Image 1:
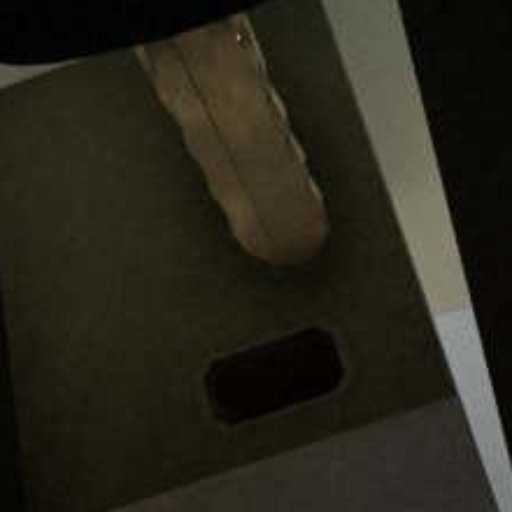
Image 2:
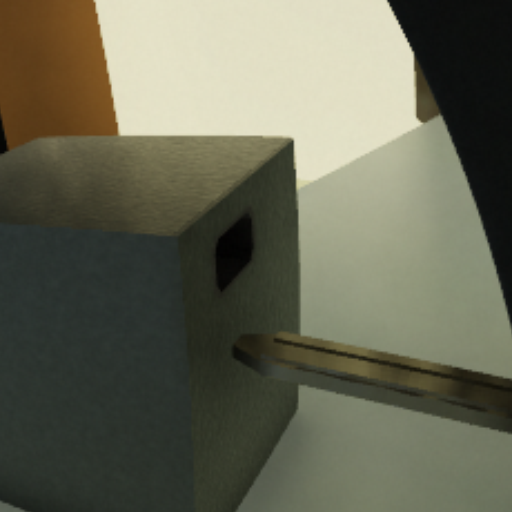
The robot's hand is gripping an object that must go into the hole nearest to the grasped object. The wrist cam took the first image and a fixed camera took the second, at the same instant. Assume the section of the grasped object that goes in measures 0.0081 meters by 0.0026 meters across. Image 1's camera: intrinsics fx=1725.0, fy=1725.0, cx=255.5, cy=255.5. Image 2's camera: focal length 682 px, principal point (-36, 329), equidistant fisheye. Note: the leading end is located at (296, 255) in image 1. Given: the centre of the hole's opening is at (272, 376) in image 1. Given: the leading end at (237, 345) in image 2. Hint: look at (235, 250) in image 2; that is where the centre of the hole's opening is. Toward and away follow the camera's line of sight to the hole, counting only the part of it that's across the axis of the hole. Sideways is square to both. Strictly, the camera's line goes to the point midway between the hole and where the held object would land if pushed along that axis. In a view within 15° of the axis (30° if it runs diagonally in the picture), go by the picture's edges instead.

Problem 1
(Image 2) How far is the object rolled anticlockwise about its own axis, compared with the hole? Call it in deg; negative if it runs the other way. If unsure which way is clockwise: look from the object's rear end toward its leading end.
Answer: -4
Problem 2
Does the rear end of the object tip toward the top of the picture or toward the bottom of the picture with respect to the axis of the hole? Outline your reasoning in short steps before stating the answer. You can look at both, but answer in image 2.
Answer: Leading end at (237, 345)
30 mm back along its center line: (493, 401)
If it were straight, that would be at (495, 393)
The difference has a component of 9.2 px toward the bottom of the picture
At about 10.01 px/mm, that's 9.2 / 10.01 = 0.9 mm
Its rear end leans asin(0.9 / 30) = 2° that way, so its leading end points toward the top of the picture
=> Down
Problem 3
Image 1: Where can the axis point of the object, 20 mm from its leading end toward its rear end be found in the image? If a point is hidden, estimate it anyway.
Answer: (239, 134)
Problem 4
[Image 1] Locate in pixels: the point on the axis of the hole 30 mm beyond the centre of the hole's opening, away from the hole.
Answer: (179, 214)
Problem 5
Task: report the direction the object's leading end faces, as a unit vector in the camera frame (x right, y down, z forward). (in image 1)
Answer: [0.24, 0.47, 0.85]
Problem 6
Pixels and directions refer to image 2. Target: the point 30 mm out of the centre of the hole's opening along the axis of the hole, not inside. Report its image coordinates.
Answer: (494, 283)
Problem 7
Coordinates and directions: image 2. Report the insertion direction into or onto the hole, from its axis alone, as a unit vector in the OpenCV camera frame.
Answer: [-0.72, -0.15, 0.68]
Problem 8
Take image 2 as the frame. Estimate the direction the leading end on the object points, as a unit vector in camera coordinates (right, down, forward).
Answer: [-0.73, -0.18, 0.66]
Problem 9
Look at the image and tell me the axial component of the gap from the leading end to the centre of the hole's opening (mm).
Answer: 1.8
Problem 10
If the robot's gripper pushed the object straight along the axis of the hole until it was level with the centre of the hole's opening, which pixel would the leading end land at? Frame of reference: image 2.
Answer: (223, 343)
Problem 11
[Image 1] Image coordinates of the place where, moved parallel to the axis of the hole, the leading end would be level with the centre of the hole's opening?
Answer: (300, 264)
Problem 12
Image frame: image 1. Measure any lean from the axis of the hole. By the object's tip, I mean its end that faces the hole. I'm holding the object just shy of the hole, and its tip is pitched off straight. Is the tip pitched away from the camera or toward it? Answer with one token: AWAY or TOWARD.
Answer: TOWARD
